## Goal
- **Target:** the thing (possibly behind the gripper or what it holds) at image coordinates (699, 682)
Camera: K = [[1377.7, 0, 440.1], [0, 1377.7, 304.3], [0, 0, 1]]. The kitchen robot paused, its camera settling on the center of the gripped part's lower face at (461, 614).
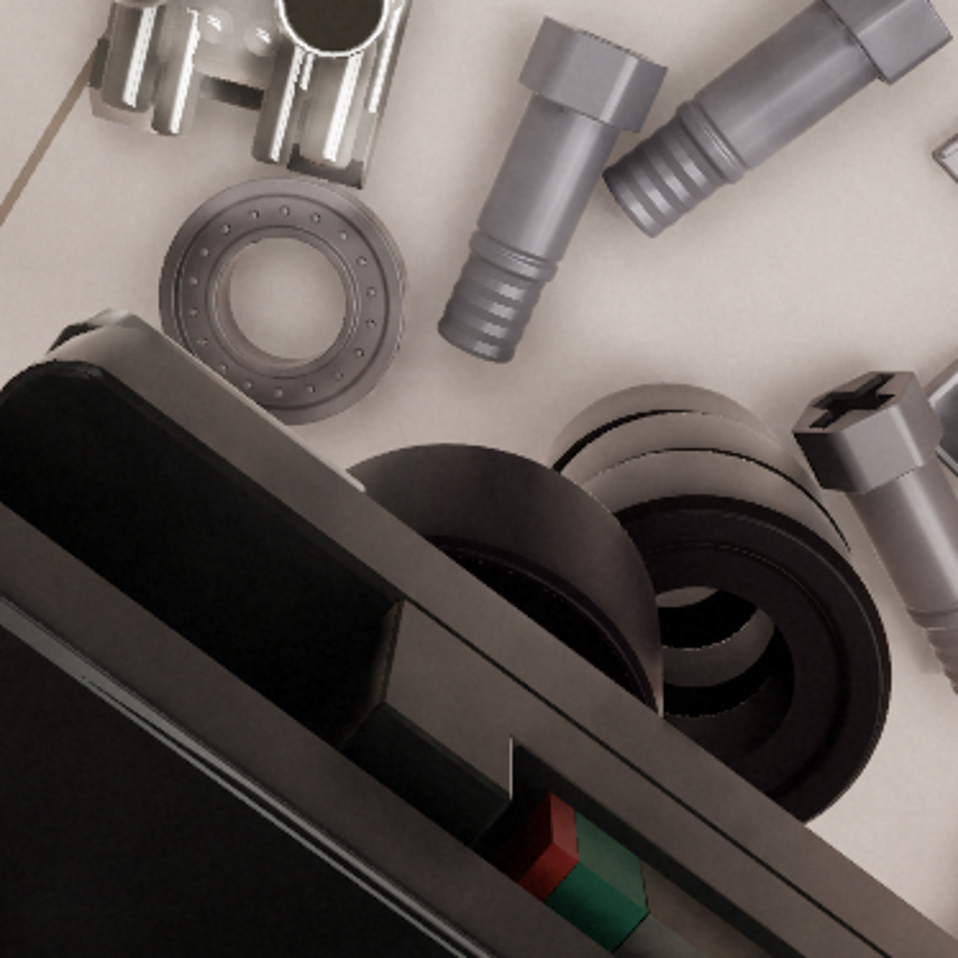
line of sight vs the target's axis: 24°
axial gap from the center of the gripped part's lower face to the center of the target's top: 7 mm
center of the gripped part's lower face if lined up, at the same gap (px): (703, 707)
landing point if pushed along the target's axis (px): (466, 594)
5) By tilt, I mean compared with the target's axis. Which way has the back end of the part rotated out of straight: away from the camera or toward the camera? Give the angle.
Away from the camera, 11°
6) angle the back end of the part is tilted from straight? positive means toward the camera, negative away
-11°
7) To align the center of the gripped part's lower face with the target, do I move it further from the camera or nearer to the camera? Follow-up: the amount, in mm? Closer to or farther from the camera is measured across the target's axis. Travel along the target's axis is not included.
further, 9 mm
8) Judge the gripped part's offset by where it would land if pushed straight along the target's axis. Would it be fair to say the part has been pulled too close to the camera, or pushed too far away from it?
pulled
